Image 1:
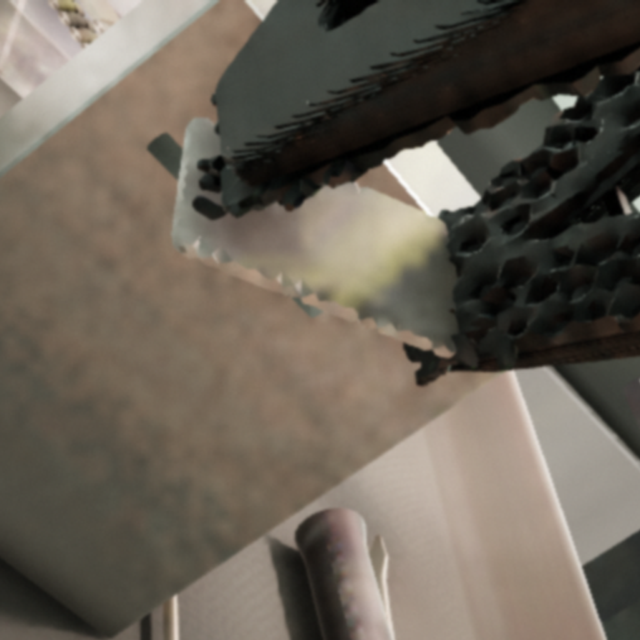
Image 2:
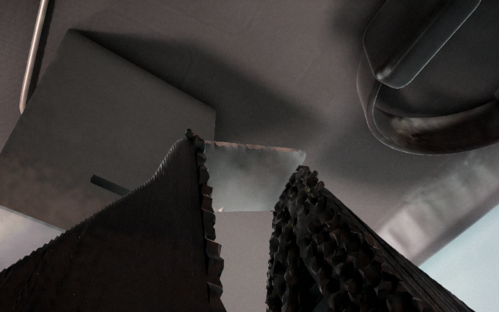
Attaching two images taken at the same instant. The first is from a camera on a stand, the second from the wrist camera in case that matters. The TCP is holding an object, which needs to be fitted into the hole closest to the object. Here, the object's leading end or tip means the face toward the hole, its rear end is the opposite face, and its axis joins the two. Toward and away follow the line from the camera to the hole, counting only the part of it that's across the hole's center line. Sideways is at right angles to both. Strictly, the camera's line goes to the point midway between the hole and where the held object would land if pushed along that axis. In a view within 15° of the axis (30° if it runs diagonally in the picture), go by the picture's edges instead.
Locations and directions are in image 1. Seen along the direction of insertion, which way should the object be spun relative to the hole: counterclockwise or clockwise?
It should be spun clockwise.
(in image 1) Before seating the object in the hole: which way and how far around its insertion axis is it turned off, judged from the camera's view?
counterclockwise 22°
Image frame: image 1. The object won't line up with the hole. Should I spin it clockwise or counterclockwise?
Spin it 22° clockwise.
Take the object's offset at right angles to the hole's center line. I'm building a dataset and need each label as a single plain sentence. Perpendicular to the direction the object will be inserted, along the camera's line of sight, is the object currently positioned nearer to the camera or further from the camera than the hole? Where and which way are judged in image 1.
It is positioned nearer to the camera.
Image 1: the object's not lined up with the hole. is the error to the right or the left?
to the right
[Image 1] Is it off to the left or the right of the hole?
right
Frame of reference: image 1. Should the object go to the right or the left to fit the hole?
It should go to the left.
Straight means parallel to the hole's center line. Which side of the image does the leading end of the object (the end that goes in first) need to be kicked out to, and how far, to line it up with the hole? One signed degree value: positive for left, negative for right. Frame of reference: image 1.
-2°
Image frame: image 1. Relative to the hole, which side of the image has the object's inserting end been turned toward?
Left
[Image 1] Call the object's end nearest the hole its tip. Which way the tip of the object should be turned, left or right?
It should be turned to the right.
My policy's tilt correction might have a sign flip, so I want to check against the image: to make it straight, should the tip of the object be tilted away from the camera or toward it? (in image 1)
The tip should be tilted away from the camera.
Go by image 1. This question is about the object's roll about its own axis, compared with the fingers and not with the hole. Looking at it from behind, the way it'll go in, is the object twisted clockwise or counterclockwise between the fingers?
counterclockwise
